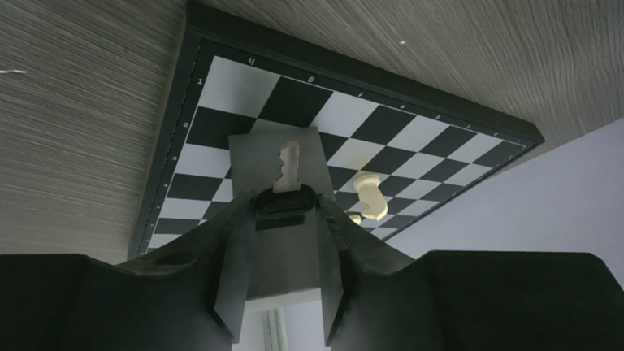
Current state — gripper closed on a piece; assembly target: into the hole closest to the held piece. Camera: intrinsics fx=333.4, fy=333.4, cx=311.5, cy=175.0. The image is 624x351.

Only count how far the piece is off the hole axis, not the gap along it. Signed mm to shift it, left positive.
4 mm

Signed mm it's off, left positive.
-4 mm

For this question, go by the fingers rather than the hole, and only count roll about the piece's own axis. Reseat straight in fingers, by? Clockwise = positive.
+9°

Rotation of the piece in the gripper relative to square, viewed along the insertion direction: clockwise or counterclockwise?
Counterclockwise

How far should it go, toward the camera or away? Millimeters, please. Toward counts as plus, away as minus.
-9 mm

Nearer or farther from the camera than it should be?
nearer

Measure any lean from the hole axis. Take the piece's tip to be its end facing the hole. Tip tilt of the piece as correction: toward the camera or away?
As correction, the tip should be tilted 6° toward the camera.

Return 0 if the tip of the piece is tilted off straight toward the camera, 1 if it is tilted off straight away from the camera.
1

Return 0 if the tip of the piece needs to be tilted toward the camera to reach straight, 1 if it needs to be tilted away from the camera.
0
